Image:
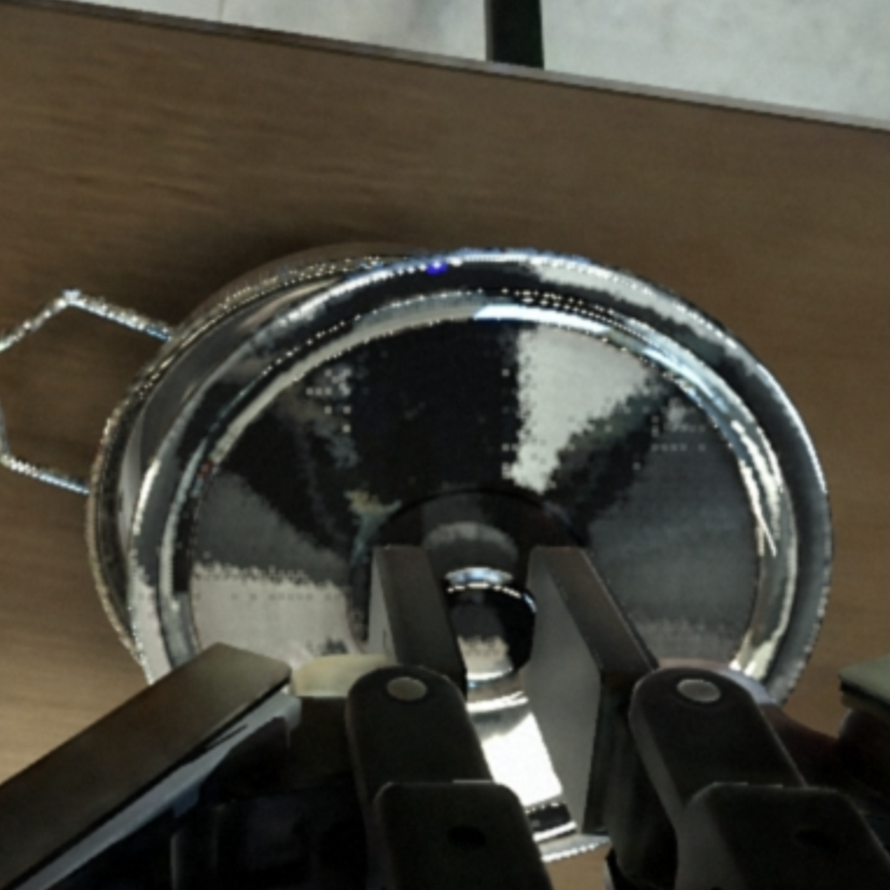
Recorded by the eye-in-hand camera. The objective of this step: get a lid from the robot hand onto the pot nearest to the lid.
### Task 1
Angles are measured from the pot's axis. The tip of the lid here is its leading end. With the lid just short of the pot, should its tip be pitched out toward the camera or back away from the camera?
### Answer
Out toward the camera

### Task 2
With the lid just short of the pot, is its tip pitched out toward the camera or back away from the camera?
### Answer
Back away from the camera

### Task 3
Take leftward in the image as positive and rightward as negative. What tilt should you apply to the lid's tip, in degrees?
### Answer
2°

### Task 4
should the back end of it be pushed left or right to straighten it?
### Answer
right

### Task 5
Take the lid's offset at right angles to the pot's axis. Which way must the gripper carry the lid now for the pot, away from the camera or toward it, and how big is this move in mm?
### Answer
Away from the camera, 7.9 mm.

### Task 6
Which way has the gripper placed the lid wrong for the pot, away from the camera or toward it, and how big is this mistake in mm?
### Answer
Toward the camera, 7.9 mm.

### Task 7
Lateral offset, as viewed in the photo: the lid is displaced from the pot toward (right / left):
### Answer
Right

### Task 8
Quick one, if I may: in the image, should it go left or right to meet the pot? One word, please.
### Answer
left

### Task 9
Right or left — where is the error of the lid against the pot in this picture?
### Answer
Right
